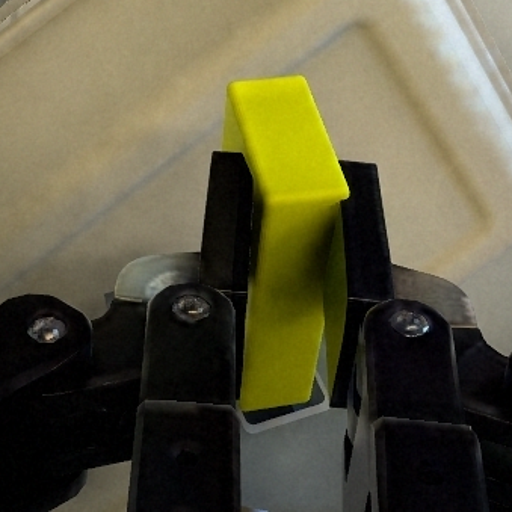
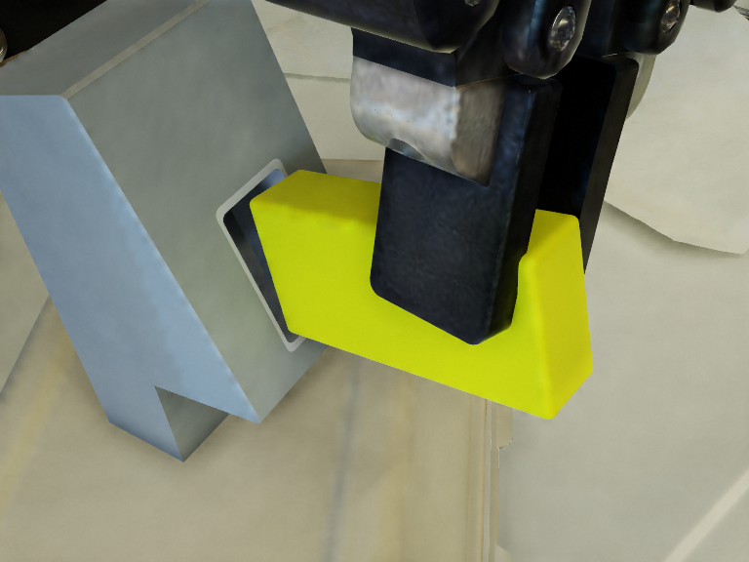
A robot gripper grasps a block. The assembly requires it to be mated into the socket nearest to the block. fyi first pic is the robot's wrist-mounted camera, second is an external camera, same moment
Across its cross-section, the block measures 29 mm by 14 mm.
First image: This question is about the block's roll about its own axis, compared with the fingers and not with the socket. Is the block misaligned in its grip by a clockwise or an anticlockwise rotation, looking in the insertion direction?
Anticlockwise

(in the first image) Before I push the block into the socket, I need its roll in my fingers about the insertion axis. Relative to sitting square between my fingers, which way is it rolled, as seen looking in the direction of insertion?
Counterclockwise

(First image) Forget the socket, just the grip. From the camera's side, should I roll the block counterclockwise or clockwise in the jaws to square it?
clockwise

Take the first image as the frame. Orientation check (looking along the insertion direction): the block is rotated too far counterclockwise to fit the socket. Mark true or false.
False

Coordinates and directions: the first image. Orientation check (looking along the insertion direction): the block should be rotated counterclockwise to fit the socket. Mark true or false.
True

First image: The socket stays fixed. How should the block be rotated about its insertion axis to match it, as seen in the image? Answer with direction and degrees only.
counterclockwise 9 degrees

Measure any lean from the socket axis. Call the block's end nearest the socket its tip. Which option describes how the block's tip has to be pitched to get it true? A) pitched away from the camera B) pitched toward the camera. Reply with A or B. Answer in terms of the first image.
A

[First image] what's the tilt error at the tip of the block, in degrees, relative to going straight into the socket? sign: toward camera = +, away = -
+4°

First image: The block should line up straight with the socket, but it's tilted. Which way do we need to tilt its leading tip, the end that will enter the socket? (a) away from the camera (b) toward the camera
a

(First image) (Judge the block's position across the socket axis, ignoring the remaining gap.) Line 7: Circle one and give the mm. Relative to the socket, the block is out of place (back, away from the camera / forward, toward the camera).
Forward, toward the camera, 1.5 mm

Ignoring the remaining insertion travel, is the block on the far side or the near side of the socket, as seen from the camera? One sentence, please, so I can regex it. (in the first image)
It is on the near side.

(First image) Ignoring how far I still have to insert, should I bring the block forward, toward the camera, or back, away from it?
I should bring it back.
